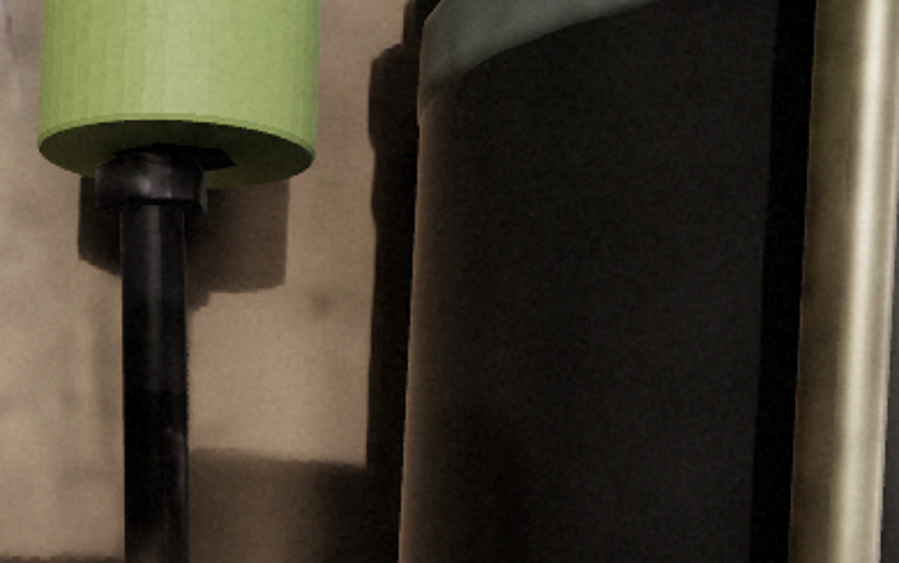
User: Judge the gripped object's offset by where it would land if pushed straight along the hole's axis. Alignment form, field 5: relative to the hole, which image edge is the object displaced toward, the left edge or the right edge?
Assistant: Left edge

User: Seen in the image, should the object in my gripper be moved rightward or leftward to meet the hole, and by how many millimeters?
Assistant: Rightward, 3 mm

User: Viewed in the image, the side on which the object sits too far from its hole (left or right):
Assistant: Left

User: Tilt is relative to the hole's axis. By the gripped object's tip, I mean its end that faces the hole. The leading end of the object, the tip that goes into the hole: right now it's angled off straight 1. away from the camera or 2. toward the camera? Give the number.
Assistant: 1

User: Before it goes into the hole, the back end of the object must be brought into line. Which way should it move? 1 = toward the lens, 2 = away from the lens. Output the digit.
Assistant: 2

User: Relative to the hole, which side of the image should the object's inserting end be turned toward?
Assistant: Right
